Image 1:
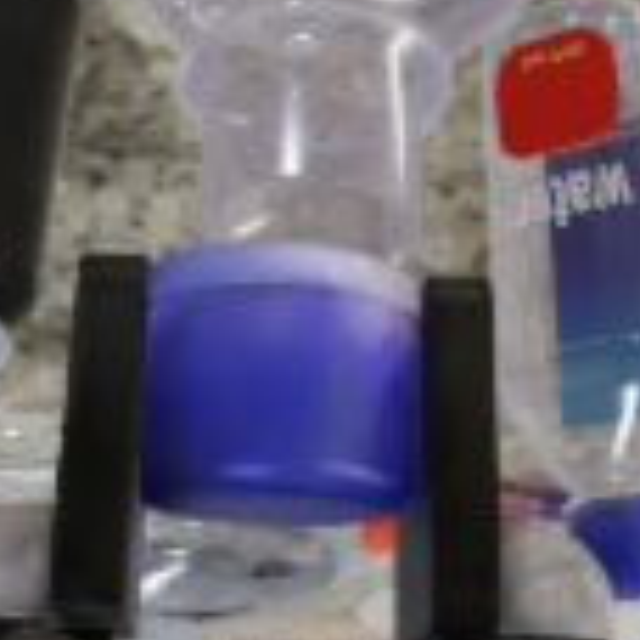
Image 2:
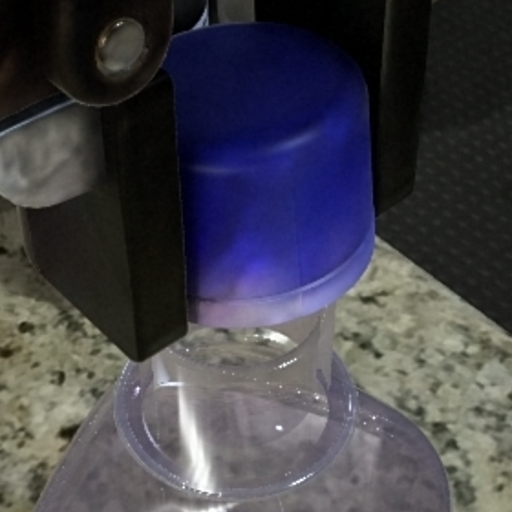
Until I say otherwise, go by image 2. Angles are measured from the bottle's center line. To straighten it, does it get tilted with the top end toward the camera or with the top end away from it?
Top toward
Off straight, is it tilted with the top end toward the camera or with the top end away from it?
Top away
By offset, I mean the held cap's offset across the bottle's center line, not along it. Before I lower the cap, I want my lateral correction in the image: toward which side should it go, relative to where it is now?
The left.
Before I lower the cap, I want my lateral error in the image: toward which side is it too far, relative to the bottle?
The right.
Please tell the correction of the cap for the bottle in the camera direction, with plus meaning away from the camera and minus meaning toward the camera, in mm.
-2.5 mm
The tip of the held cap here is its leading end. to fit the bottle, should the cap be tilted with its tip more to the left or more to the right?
left
